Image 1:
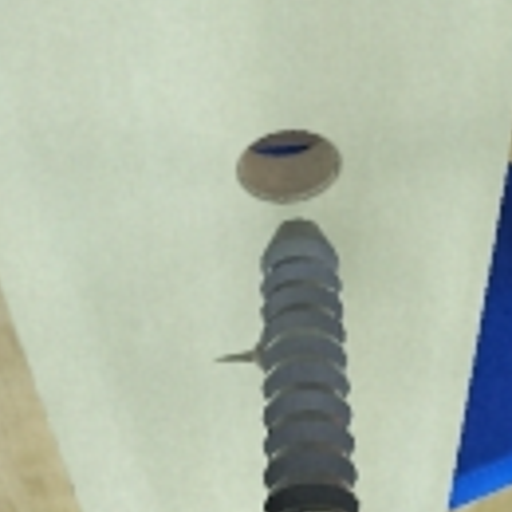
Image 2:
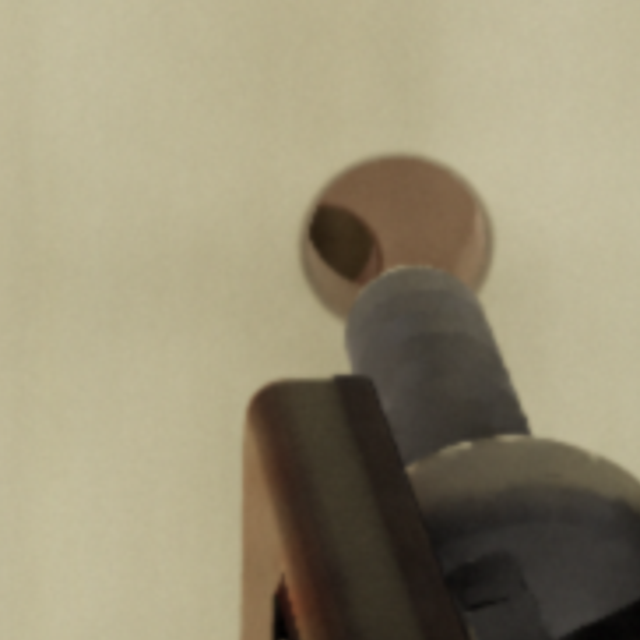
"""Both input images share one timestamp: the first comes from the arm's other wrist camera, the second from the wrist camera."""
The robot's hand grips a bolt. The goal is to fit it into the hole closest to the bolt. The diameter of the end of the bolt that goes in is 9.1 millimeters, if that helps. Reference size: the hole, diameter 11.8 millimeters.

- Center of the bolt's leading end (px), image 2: (406, 306)
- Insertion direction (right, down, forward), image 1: [-0.06, -0.73, 0.68]
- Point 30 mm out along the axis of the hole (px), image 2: (426, 407)
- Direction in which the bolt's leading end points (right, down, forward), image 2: [0.00, -0.35, 0.94]
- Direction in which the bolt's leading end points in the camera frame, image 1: [0.00, -0.70, 0.71]
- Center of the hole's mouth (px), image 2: (396, 246)
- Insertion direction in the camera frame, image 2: [0.07, -0.31, 0.95]

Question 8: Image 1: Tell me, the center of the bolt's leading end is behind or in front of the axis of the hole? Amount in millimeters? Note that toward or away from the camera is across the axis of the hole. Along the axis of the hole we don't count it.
0.3 mm in front
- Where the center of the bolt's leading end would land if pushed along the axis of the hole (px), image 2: (396, 250)

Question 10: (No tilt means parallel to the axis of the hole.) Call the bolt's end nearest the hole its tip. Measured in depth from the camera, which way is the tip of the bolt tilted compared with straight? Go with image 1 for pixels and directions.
Away from the camera
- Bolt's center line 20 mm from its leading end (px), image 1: (305, 373)

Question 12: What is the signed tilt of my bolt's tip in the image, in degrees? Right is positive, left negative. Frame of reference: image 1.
4°
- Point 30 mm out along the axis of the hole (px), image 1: (316, 368)
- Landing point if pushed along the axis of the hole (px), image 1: (288, 166)
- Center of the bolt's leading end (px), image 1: (298, 234)
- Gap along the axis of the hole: 11.3 mm
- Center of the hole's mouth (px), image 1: (288, 168)
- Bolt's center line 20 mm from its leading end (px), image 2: (449, 433)
